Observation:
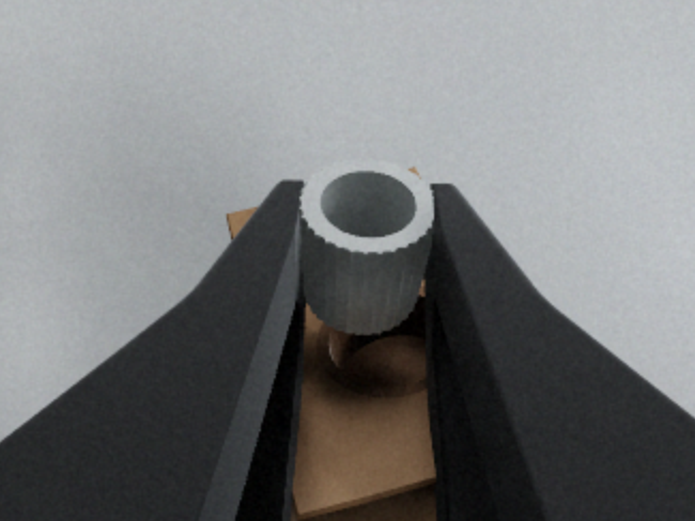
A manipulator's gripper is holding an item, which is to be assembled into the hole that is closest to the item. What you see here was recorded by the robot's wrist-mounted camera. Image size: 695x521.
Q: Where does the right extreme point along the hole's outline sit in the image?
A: [453, 327]
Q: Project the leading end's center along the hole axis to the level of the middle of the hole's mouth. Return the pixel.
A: [367, 337]
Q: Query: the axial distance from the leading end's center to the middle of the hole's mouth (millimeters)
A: 8.5 mm
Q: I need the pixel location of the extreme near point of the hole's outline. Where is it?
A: [400, 386]
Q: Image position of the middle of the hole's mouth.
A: [391, 337]
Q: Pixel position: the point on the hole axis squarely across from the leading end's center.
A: [384, 295]
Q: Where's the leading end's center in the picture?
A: [360, 294]
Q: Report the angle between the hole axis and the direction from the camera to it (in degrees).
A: 40°
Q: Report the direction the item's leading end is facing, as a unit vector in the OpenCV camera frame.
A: [-0.07, 0.82, 0.57]
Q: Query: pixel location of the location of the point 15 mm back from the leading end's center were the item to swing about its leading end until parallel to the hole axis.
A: [344, 208]
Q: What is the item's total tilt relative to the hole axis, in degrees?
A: 10°
